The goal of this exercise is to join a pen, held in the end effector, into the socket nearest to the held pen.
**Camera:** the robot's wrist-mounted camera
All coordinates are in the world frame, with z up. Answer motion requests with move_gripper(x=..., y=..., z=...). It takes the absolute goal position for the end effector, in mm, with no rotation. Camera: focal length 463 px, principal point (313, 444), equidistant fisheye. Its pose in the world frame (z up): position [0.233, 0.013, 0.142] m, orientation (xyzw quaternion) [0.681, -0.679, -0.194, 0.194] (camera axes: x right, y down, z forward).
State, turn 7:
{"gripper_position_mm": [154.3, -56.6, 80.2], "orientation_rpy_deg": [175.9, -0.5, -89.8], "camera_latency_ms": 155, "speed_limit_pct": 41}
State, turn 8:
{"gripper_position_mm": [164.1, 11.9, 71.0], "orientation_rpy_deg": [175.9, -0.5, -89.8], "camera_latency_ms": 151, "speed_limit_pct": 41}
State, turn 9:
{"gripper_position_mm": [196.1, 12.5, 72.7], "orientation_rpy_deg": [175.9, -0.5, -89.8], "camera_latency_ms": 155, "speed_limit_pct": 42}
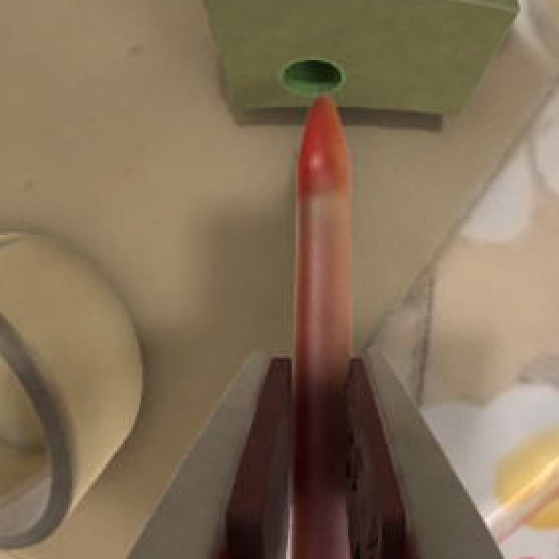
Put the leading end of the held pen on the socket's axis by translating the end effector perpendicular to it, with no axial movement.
move_gripper(x=195.3, y=14.9, z=71.1)
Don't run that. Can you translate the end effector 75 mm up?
move_gripper(x=196.1, y=12.5, z=147.7)
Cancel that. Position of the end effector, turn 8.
[164.1, 11.9, 71.0]
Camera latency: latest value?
155 ms
